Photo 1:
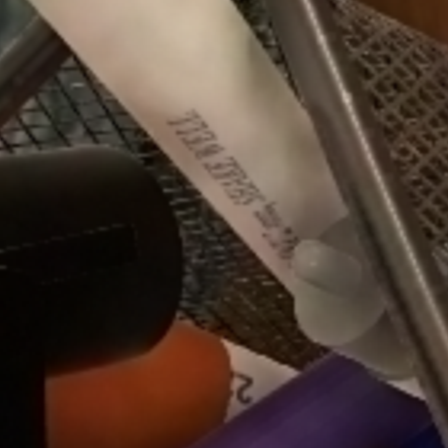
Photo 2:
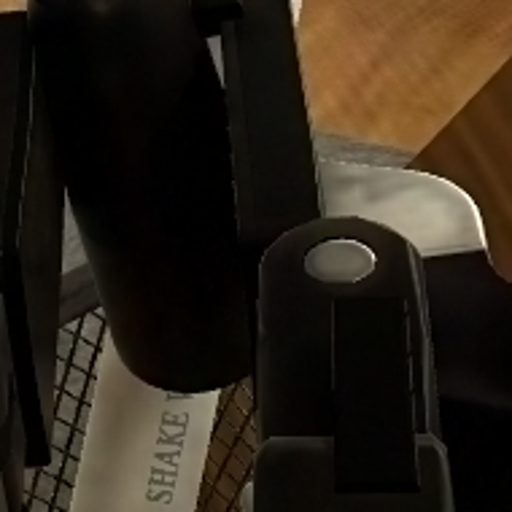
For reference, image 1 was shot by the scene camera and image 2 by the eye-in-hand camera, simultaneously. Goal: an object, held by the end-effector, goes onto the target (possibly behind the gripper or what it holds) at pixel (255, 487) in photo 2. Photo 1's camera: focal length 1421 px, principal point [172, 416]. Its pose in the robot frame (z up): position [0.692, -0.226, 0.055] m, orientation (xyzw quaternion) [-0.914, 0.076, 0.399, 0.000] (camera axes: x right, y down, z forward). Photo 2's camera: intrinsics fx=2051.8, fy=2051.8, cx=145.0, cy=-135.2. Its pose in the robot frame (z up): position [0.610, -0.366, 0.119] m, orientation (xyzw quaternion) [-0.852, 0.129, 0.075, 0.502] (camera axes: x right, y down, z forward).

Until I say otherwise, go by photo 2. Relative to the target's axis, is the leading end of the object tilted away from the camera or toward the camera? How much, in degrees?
away, 9.0 degrees

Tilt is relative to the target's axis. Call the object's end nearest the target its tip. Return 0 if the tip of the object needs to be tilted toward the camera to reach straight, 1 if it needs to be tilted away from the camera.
0
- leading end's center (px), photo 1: [105, 254]
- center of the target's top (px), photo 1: [299, 260]
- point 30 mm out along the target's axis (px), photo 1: [57, 255]
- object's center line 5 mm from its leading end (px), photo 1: [62, 262]
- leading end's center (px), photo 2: [201, 319]
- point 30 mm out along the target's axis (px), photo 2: [187, 284]
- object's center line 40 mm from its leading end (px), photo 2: [117, 43]
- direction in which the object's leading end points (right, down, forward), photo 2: [0.21, 0.76, 0.61]
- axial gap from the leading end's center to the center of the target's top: 0.0249 m
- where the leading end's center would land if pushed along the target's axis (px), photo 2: [257, 486]
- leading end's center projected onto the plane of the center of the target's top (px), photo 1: [301, 259]

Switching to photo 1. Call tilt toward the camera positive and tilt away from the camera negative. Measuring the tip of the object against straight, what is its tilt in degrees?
-3.6°
